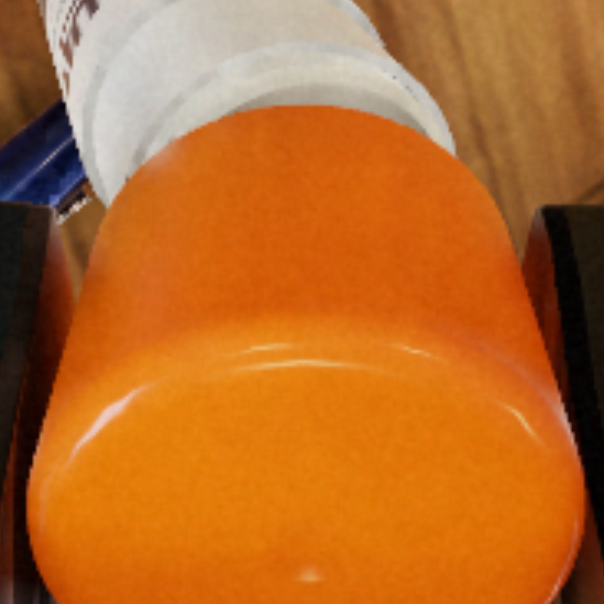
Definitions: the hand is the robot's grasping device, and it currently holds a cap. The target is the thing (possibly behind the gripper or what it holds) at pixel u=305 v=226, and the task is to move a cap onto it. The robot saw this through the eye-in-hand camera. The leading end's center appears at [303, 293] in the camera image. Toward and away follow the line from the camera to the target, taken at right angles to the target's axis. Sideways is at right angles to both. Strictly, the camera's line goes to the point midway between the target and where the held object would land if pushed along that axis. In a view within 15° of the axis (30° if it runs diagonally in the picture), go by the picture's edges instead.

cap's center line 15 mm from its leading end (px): [313, 433]
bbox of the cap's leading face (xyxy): [89, 102, 513, 456]
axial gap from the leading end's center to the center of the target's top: 5.3 mm
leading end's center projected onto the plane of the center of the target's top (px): [281, 256]
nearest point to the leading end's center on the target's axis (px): [329, 261]

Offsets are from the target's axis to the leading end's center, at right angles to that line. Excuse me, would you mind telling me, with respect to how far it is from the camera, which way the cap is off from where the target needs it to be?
Too far from the camera

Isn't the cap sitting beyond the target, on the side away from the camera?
Yes

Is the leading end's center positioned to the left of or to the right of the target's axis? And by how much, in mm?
2.5 mm left

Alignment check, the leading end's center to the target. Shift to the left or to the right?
right

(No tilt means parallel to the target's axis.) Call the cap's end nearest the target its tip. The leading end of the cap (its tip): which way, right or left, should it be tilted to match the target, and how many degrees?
Left, 13°
